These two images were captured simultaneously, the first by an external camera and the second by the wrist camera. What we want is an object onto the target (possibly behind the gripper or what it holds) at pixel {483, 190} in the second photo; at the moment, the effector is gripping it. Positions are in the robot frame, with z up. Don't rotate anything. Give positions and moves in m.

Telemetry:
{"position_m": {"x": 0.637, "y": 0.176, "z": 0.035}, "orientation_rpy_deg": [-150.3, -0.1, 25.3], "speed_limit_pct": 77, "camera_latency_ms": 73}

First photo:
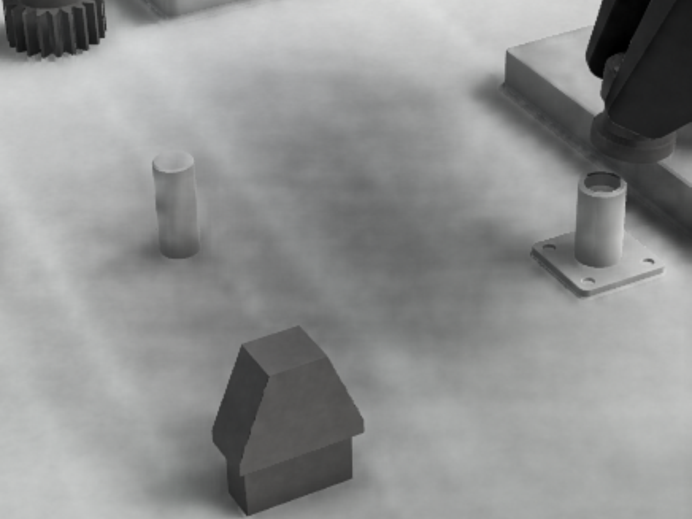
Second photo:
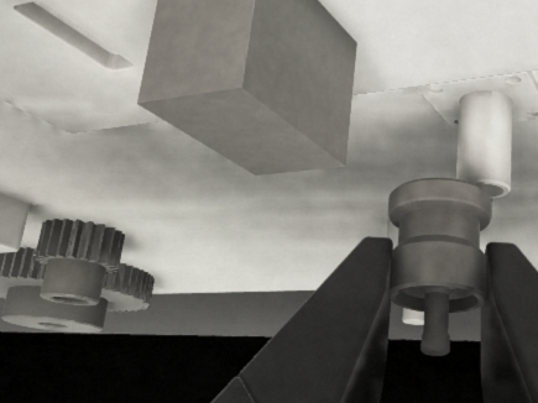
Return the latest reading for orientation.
[-150.3, -0.1, 25.3]
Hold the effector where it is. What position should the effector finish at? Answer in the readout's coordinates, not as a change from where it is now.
{"x": 0.637, "y": 0.176, "z": 0.035}
